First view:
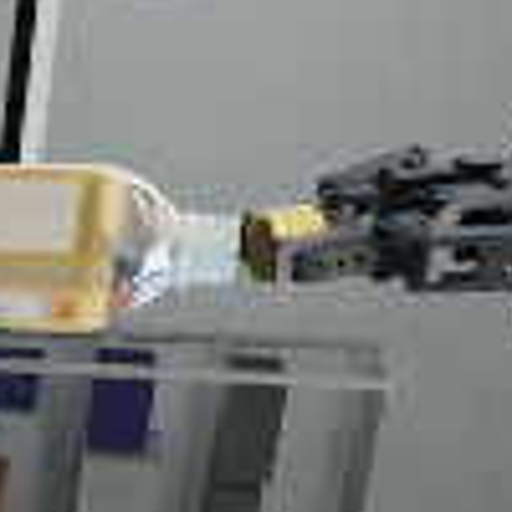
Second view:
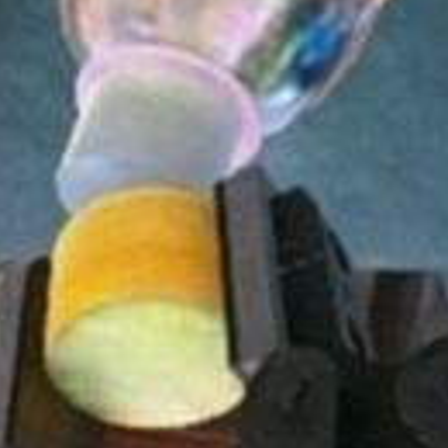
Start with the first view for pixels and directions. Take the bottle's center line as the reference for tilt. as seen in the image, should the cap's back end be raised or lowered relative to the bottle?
it should be lowered.

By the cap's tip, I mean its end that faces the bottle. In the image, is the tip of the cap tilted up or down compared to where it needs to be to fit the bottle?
down

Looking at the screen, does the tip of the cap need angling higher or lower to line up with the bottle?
Higher

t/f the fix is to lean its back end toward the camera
true

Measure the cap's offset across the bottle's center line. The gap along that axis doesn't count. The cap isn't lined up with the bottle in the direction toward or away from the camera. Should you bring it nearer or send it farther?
Nearer
